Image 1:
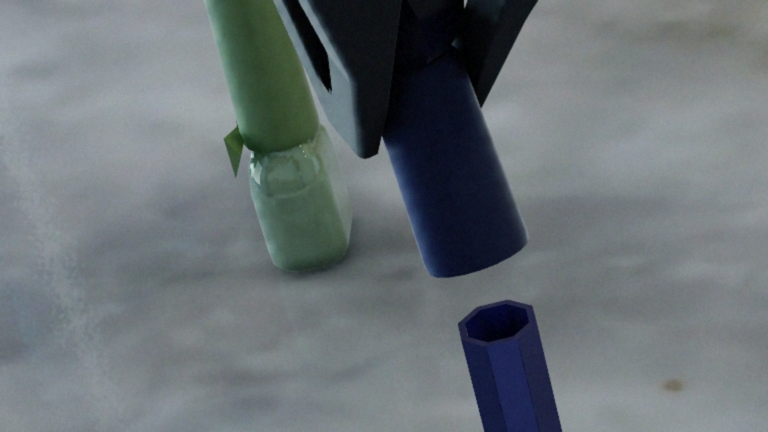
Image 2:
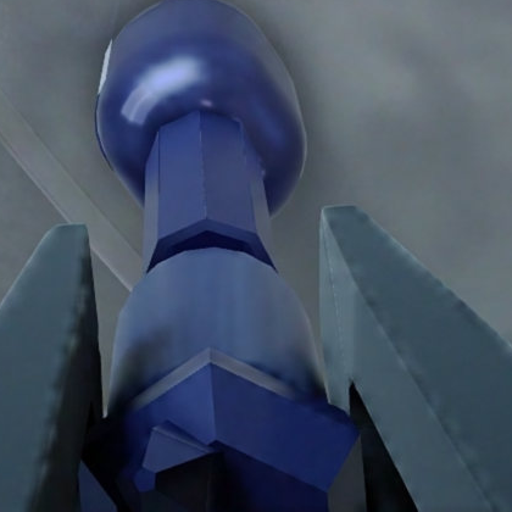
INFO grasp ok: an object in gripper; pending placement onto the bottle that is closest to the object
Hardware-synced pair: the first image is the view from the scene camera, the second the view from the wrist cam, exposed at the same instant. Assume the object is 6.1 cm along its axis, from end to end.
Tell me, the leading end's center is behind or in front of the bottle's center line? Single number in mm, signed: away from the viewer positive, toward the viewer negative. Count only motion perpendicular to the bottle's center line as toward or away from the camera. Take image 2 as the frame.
-1
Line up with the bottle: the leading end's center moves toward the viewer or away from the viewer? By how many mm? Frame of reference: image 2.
Away, 1 mm
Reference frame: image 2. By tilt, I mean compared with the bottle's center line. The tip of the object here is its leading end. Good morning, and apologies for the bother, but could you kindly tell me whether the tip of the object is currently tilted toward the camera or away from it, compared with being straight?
Away
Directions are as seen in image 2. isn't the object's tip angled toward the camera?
no
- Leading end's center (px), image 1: (477, 254)
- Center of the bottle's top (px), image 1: (496, 322)
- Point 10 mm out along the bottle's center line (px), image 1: (485, 279)
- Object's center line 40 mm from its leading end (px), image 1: (409, 61)
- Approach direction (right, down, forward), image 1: [0.23, 0.84, 0.49]
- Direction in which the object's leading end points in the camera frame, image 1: [0.33, 0.91, 0.26]
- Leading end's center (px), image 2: (212, 342)
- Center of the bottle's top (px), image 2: (210, 281)
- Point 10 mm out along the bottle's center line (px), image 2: (212, 322)
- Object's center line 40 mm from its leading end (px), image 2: (221, 477)
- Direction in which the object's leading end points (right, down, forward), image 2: [0.07, -0.04, 1.00]
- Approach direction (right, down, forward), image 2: [0.06, -0.29, 0.96]
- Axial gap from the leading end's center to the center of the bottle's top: 15 mm
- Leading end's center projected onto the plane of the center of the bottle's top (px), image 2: (210, 277)
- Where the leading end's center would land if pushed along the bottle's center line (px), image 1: (495, 321)
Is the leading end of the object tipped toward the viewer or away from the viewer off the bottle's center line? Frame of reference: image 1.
Toward
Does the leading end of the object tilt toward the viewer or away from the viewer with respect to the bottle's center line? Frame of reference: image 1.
Toward
